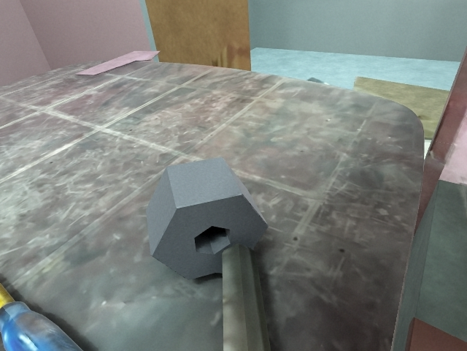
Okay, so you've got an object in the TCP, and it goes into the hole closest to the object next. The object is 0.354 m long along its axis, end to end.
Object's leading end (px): (238, 256)
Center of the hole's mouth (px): (213, 240)
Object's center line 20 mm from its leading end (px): (240, 282)
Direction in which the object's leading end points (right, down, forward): [-0.05, -0.46, 0.88]
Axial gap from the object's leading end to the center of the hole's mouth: 3 mm
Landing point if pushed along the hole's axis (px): (236, 252)
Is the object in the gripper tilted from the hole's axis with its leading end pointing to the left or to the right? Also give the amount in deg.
13° right
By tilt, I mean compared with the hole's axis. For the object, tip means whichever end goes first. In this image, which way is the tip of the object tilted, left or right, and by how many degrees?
Right, 13 degrees
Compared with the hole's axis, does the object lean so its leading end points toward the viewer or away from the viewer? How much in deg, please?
11° away
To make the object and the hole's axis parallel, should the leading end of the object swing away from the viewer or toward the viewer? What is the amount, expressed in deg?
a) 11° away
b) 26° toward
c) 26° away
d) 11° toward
d
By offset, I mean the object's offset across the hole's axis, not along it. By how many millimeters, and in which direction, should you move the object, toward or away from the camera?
18 mm toward the camera
